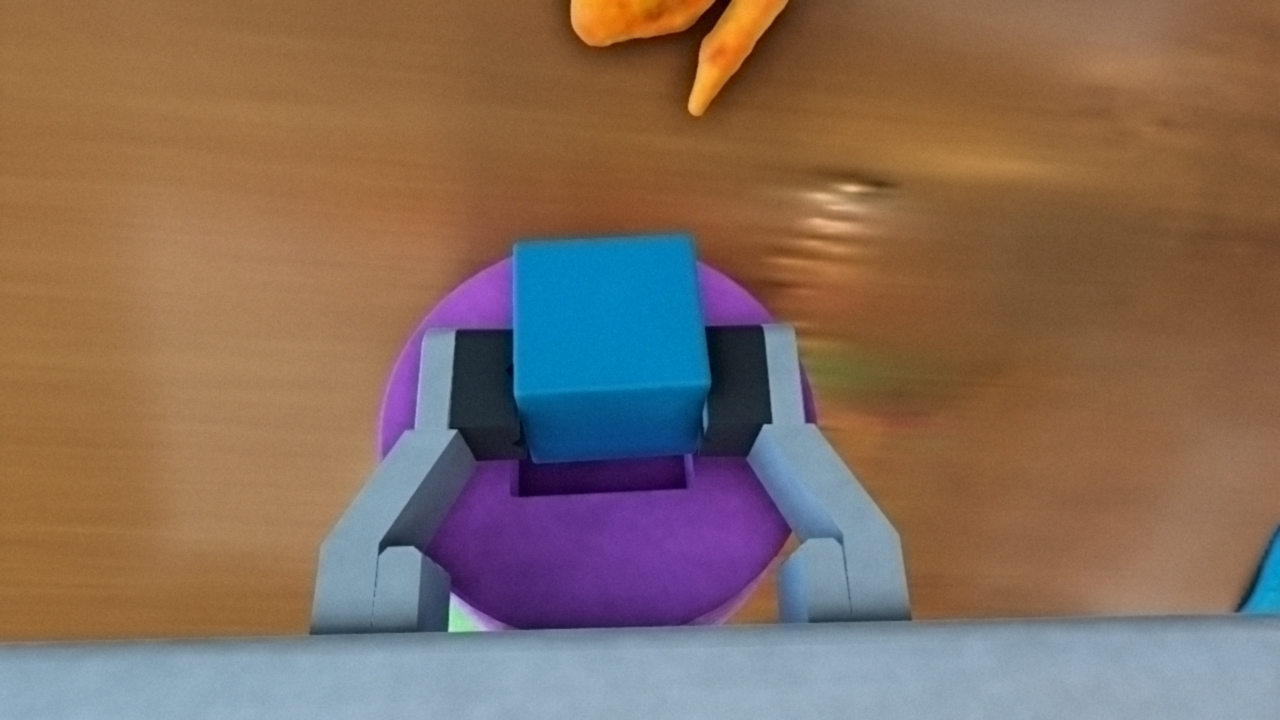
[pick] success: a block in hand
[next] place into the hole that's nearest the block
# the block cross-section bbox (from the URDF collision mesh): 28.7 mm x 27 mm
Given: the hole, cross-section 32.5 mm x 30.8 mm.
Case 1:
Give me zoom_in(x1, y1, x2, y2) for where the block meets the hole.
zoom_in(340, 160, 770, 590)
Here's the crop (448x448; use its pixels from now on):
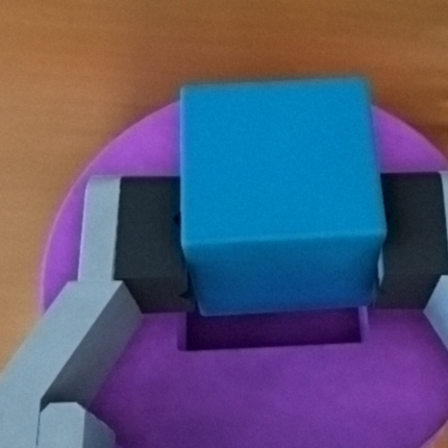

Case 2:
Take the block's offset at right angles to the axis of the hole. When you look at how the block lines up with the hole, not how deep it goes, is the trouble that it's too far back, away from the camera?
Yes

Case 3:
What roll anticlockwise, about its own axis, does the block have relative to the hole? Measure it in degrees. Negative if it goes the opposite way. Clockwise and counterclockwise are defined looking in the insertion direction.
+1

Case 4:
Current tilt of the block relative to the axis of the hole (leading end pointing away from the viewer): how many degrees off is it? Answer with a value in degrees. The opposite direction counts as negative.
+1

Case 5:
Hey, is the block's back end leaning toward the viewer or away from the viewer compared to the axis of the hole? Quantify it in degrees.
Toward, 1°
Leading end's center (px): (282, 240)
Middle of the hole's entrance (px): (270, 263)
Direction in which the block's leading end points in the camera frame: [-0.02, 0.46, 0.89]
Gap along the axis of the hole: 0.3 cm
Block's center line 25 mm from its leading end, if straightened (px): (280, 164)
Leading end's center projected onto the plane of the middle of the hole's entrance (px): (282, 248)
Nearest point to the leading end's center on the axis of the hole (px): (270, 255)
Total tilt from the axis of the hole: 1°
